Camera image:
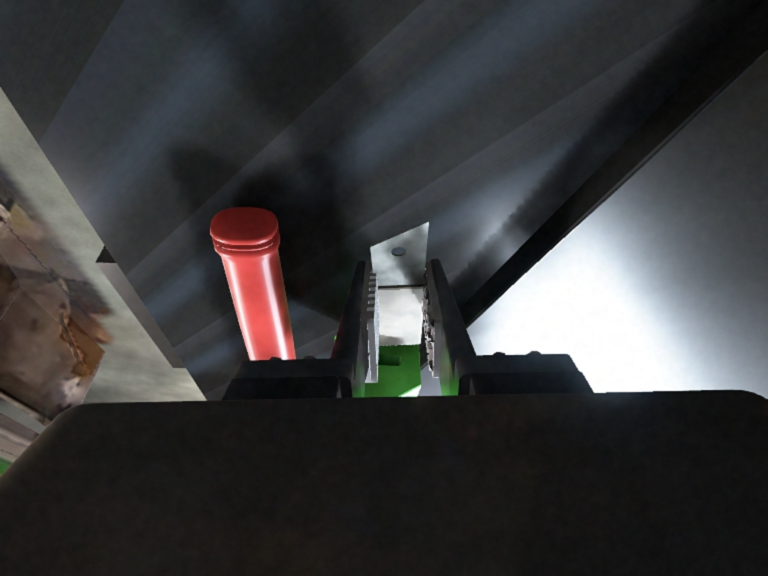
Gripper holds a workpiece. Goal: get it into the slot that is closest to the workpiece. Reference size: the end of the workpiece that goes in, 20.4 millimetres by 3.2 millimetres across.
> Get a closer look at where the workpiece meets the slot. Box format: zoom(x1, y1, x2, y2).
zoom(290, 190, 480, 380)
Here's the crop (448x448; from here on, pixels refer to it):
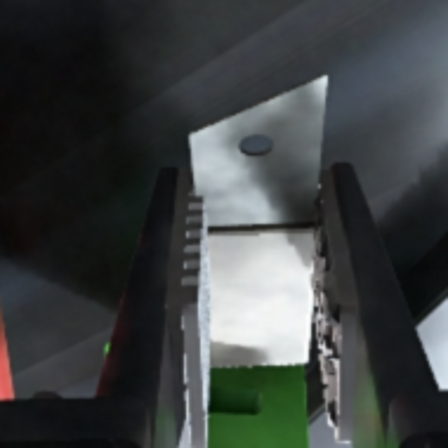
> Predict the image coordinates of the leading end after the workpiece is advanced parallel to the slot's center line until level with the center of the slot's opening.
(250, 382)
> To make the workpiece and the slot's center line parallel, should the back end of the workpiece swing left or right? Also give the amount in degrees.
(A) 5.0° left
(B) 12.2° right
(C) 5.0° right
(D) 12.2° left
C
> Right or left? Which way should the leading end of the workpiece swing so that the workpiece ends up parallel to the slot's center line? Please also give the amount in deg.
Left, 5.0°
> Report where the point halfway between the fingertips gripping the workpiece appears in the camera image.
(256, 232)
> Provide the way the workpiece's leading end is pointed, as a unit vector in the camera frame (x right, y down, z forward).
[0.01, 0.53, 0.85]
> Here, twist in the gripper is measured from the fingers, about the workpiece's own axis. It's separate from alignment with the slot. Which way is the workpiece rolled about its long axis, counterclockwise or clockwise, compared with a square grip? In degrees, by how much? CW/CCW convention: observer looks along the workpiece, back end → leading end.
Counterclockwise, 1.1°
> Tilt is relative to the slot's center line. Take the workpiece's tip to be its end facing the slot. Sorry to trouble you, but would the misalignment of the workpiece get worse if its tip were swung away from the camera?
Yes
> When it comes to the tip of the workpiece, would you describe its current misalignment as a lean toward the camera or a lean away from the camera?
Away
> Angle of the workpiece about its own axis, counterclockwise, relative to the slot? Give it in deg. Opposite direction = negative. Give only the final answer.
1.6
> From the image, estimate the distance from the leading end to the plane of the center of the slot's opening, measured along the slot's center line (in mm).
8 mm
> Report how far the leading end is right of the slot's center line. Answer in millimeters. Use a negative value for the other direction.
8
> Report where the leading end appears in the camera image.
(256, 362)
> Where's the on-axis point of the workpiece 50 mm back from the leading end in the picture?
(262, 226)
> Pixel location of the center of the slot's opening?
(205, 399)
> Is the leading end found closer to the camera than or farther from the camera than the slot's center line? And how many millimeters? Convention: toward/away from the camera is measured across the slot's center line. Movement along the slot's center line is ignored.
Farther, 6 mm
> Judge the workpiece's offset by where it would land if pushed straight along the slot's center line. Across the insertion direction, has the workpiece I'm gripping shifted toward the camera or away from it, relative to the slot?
It has shifted away from the camera.
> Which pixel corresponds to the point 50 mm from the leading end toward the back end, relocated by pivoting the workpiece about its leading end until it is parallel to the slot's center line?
(295, 207)
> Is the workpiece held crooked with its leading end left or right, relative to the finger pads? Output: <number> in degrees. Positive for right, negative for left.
-1.5
